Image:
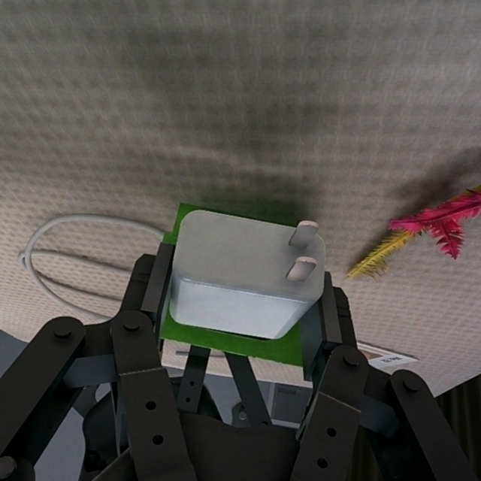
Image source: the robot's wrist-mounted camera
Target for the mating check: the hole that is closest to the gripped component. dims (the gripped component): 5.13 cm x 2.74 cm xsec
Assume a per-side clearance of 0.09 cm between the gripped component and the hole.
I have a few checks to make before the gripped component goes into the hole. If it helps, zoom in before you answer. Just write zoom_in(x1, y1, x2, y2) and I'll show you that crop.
zoom_in(120, 220, 330, 430)
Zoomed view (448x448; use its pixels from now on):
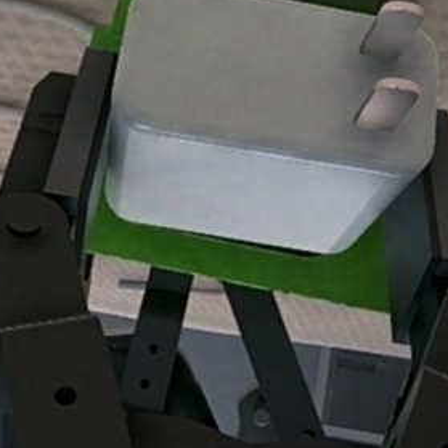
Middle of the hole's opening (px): (235, 175)
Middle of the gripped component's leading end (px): (237, 174)
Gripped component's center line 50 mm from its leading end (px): (280, 76)
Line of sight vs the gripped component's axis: 19.9°
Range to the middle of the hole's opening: 22.2 cm
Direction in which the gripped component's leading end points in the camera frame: [-0.16, 0.43, 0.89]
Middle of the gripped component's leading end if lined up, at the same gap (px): (237, 173)
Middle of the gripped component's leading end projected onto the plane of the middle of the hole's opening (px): (235, 176)
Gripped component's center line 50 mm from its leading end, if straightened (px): (248, 166)
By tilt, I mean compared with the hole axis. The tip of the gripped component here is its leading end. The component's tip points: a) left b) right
a
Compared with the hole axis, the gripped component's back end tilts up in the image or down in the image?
Up
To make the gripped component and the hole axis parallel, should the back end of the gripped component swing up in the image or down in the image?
Down
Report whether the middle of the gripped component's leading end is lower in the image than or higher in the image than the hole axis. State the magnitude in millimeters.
Lower, 0.1 mm
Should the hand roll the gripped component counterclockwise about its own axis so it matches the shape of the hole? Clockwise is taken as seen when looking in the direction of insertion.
No
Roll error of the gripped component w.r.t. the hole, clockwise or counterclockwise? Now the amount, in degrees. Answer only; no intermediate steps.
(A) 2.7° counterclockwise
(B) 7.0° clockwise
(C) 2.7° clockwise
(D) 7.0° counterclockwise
A
